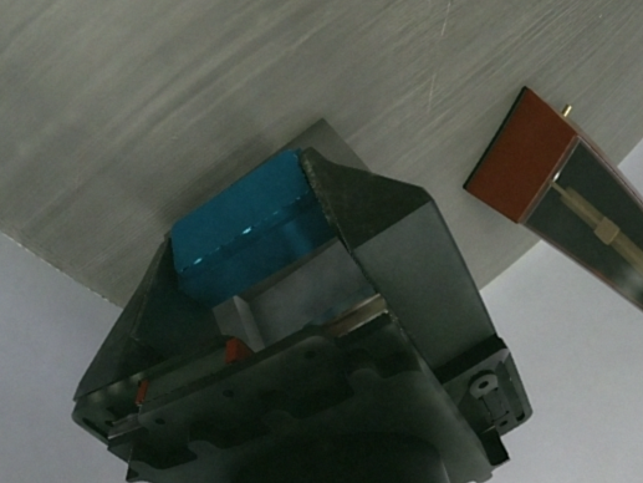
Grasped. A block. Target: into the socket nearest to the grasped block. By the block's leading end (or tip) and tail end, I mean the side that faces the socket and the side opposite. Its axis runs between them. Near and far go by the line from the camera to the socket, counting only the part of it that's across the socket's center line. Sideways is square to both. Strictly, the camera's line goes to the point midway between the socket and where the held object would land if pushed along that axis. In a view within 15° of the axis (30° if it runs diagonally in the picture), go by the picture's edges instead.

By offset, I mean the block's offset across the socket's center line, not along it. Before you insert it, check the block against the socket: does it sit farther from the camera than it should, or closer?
Farther
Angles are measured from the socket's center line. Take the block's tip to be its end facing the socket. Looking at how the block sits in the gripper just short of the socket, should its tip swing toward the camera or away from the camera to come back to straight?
Its tip should swing 2.9° away from the camera.
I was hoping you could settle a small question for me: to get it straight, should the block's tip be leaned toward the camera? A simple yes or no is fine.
No
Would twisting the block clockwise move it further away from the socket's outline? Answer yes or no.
Yes
